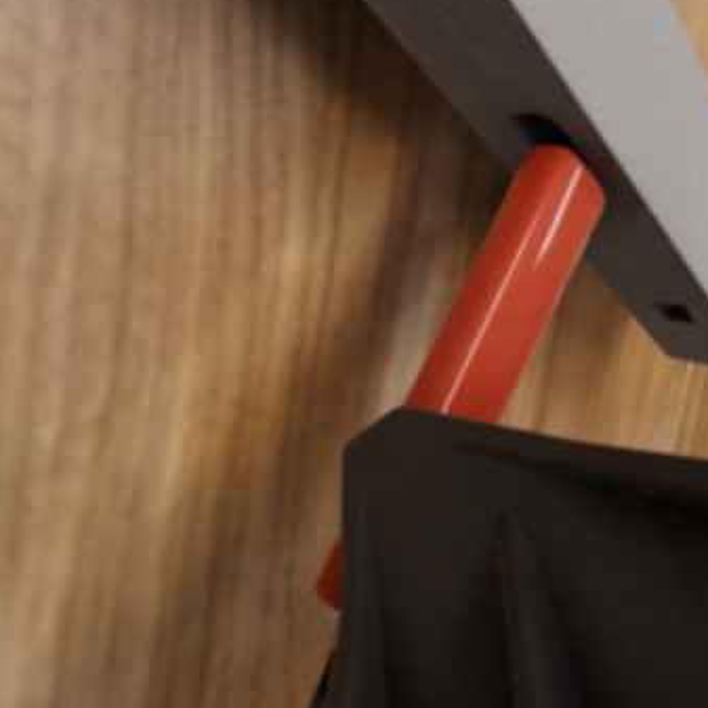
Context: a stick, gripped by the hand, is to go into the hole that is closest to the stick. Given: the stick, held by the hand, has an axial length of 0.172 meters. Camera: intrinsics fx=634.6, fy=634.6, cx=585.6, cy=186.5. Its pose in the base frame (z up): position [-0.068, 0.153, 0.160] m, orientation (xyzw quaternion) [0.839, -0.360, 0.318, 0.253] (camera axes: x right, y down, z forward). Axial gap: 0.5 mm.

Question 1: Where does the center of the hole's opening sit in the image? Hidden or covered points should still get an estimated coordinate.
(549, 148)
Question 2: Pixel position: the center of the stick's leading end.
(572, 167)
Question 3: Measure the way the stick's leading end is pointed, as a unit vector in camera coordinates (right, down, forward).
[0.37, -0.79, 0.49]
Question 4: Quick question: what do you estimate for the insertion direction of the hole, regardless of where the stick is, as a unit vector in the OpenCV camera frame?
[0.37, -0.79, 0.49]
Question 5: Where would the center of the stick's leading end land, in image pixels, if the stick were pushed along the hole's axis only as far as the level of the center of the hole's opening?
(573, 166)
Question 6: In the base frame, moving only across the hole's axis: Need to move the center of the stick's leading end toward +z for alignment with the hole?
No
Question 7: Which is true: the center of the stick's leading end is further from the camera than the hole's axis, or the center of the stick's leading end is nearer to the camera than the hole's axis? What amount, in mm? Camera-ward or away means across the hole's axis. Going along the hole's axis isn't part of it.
Further, 2 mm
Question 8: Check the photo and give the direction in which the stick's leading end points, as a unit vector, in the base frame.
[0.98, 0.00, -0.21]
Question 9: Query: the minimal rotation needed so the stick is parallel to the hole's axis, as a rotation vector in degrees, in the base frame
[0, 0, 0]
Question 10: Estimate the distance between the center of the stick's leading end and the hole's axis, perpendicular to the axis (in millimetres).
7 mm
